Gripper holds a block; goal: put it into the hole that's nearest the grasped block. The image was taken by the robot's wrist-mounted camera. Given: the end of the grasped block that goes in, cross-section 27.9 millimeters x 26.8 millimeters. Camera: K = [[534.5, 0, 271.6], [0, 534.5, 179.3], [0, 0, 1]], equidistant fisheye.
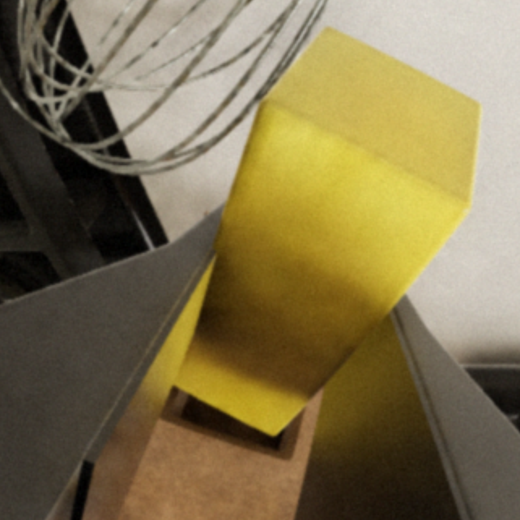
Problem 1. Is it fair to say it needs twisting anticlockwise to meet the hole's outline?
Yes
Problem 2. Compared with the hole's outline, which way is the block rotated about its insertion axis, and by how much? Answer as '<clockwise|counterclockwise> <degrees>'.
clockwise 6
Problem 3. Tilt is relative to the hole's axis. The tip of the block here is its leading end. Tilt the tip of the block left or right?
Right
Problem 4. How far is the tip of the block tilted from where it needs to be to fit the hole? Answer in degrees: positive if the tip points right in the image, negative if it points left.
-7°
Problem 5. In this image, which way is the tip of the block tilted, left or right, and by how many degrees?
Left, 7 degrees
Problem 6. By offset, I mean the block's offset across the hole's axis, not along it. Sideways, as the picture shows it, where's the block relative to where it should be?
Too far left
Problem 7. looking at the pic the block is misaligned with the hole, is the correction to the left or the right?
to the right
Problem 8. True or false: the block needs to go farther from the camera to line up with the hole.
True
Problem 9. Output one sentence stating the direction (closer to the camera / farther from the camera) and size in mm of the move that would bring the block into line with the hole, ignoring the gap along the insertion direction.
Move it 5.6 mm farther from the camera.
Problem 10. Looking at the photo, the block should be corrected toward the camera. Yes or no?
No
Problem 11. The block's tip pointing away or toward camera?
away
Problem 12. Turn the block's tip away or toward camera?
toward
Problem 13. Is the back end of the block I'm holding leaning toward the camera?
Yes.
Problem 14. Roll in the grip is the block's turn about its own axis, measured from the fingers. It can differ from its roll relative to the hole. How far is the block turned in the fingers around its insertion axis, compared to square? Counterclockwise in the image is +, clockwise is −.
-10°
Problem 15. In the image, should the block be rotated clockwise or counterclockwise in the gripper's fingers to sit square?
counterclockwise
